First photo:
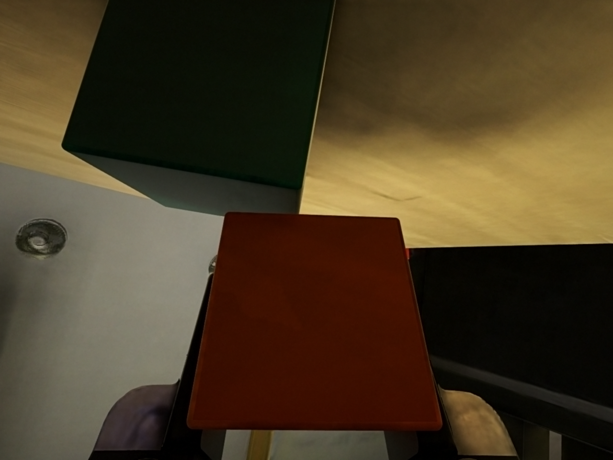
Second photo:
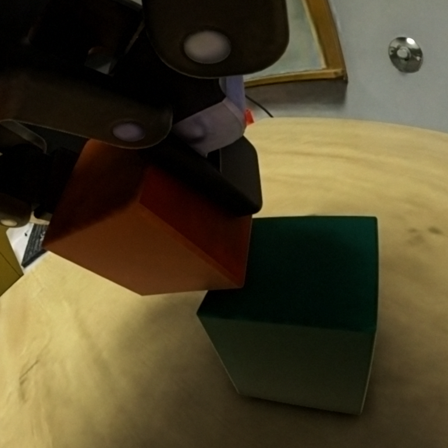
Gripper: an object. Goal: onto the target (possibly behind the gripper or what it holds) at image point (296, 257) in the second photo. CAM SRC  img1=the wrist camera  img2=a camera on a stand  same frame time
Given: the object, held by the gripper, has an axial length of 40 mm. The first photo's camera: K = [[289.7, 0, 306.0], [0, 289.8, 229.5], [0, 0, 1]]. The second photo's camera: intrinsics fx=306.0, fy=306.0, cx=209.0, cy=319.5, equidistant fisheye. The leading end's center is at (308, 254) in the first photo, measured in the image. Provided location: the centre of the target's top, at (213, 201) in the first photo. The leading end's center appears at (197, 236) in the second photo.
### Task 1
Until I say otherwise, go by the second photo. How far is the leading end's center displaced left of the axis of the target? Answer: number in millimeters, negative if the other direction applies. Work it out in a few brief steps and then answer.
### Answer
Leading end at (197, 236), target at (296, 257)
Gap along the axis ≈ 10.9 mm
Pushed straight on, it lands at (209, 262)
Its miss has a component of 85.2 px left
Scale that way ≈ 3.13 px/mm
Offset = 85.2 / 3.13 = 27.2 mm
Answer: 27.2

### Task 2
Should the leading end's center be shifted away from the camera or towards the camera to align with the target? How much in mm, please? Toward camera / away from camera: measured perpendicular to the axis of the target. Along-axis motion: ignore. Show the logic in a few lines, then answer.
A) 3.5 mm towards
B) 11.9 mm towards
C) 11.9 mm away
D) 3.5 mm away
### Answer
The second photo: leading end at (197, 236), target at (296, 257)
The first photo: leading end at (308, 254), target at (213, 201)
Let g be the gap along the axis, d the offset away from the second photo's camera, and s the offset to the right in the second photo
s ≈ -27.2 mm
In the second photo it looks 12.6 mm out along the axis: 0.79 g + 0.61 d + 0.11 s = 12.6
In the first photo it looks 27.5 mm across the axis (right is positive): 0.71 d - 0.7 s = 27.5
Solving: g = 10.5 mm, d = 11.9 mm
Answer: B

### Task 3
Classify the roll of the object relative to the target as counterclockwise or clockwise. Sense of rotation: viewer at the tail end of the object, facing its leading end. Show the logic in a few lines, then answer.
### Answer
Across its leading end, its midline runs from (186, 293) to (207, 189)
Matched to the target, that would run from (184, 293) to (209, 188)
So it's rolled about 2° counterclockwise
Answer: Counterclockwise

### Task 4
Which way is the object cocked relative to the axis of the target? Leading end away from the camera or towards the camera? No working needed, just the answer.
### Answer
Away

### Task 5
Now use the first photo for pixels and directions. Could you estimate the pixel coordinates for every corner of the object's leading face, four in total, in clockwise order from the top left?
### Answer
(223, 209), (400, 215), (363, 283), (245, 280)

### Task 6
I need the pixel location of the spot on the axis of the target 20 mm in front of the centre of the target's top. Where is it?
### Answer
(197, 270)

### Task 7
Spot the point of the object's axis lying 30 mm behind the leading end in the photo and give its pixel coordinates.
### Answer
(308, 374)

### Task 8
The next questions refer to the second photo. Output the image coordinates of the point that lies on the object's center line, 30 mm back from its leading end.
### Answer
(129, 183)

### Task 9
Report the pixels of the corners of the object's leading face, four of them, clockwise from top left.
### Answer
(165, 202), (258, 175), (245, 288), (141, 297)

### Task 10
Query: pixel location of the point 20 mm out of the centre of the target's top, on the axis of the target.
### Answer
(284, 199)

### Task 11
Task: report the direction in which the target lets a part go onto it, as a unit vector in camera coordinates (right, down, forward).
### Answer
[0.33, 0.64, 0.69]

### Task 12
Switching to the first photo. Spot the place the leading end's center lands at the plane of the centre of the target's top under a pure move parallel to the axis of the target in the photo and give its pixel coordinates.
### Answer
(314, 216)

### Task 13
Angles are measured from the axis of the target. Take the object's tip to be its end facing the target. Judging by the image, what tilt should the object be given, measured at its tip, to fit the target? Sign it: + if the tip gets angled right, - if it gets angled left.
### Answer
4°
